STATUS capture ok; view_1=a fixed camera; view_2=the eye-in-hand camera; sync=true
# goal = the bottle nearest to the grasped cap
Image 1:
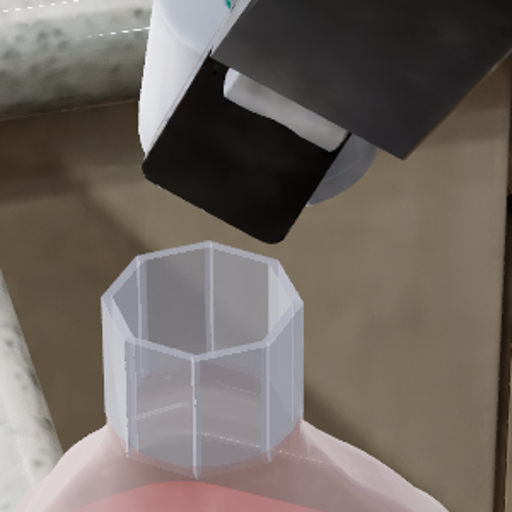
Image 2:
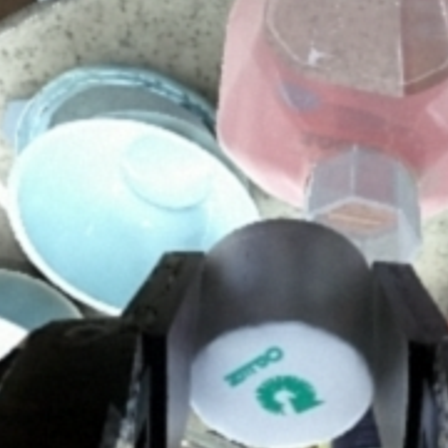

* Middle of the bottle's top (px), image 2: (357, 246)

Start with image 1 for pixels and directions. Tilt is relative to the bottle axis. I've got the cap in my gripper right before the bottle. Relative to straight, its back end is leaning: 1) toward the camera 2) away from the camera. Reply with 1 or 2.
1

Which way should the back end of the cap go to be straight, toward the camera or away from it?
Away from the camera, by 7°.

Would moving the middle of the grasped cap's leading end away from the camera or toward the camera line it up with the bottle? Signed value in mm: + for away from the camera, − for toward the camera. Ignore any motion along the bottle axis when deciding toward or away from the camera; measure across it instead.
-12

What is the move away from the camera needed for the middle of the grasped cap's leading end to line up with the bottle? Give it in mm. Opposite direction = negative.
-12
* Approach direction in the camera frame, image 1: [0.02, 0.76, 0.65]
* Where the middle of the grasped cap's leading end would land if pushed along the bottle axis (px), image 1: (259, 248)
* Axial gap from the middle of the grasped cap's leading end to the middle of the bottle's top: 19 mm

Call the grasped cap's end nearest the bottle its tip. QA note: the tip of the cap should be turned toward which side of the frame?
Right

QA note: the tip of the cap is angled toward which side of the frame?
Left
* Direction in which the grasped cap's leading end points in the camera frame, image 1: [-0.03, 0.68, 0.73]
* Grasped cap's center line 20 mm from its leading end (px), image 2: (281, 374)
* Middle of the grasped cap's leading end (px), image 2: (285, 289)
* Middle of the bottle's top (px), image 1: (202, 299)
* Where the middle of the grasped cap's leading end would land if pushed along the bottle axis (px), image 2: (296, 223)
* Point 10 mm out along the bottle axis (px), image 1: (201, 239)
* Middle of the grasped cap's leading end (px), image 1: (259, 131)
